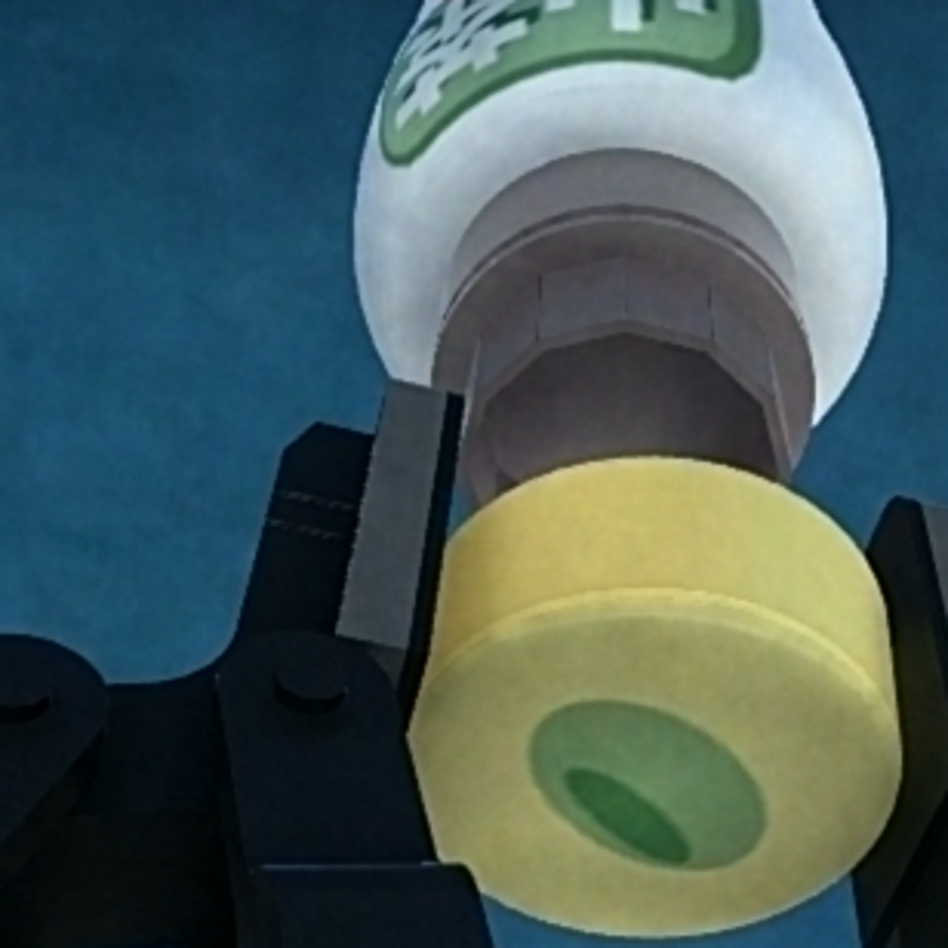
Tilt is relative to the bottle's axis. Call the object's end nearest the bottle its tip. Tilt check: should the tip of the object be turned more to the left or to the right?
left
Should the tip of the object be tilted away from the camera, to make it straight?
Yes
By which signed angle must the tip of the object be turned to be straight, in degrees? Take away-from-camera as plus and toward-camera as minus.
+7.8°
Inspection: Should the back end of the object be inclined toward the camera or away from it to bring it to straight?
The back end should be inclined 7.8° toward the camera.
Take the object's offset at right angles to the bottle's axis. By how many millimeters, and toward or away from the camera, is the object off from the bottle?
6.1 mm toward the camera.
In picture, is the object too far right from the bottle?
Yes
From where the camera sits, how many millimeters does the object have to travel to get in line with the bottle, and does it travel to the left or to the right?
2.3 mm, to the left
